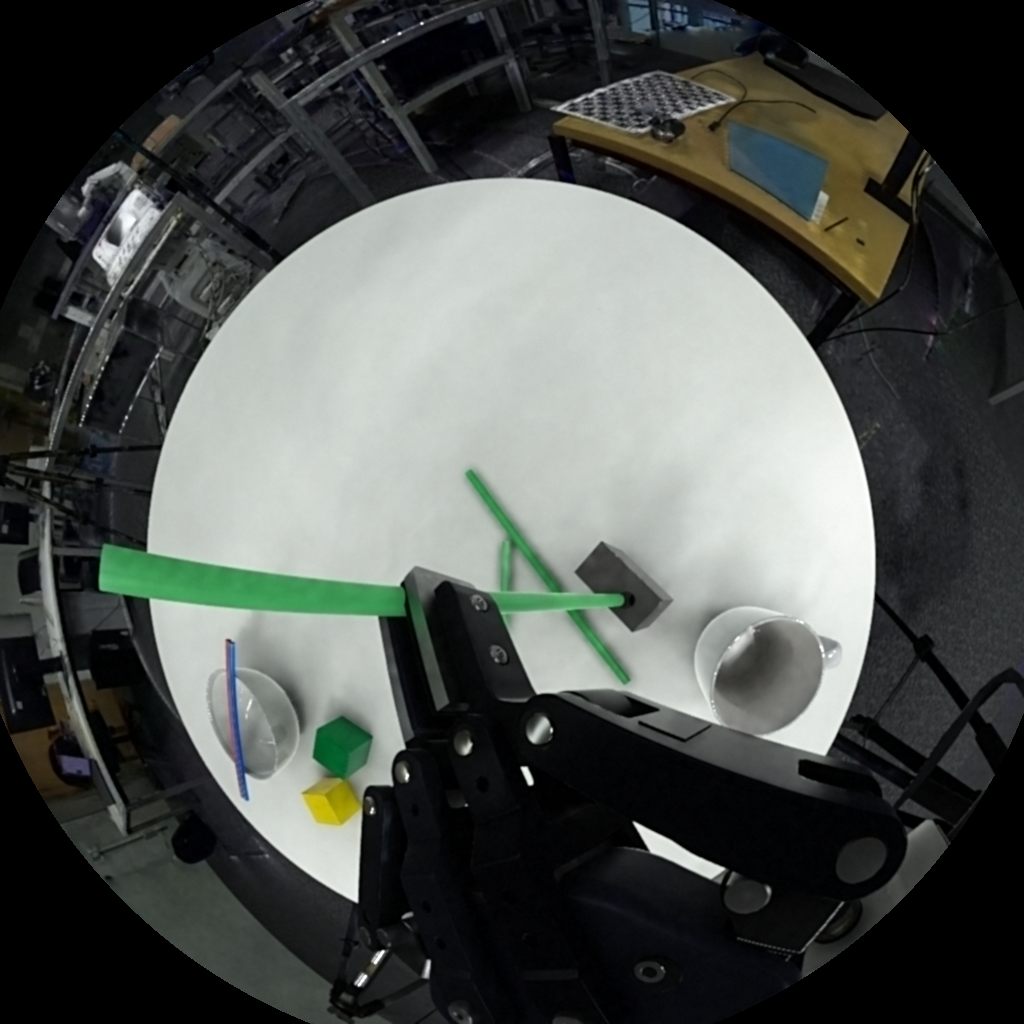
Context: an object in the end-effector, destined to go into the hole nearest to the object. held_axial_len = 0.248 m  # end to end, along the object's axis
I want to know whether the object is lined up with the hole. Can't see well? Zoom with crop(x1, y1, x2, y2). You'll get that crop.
crop(560, 550, 660, 650)
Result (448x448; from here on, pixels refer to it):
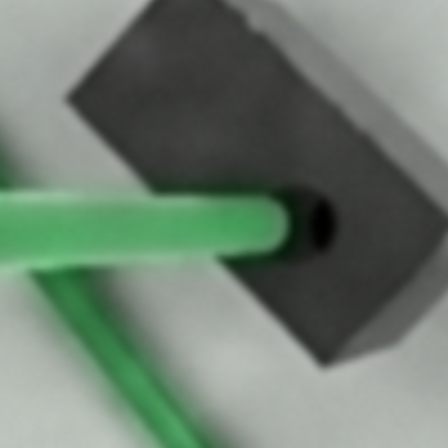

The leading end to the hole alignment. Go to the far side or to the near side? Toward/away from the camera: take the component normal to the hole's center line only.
near side

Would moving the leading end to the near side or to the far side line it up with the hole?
near side

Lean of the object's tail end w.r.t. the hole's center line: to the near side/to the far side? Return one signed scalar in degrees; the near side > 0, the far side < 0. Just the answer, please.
-1

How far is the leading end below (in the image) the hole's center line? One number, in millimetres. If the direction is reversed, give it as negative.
0.0

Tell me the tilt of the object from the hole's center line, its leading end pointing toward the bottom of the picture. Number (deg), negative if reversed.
-1

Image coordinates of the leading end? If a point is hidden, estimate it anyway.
(261, 224)

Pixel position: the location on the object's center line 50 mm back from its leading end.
(136, 230)

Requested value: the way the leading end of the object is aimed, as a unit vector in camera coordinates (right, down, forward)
[0.55, 0.20, 0.81]

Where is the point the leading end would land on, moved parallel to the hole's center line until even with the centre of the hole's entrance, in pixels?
(269, 225)

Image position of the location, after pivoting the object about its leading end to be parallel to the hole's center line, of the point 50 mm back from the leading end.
(145, 224)
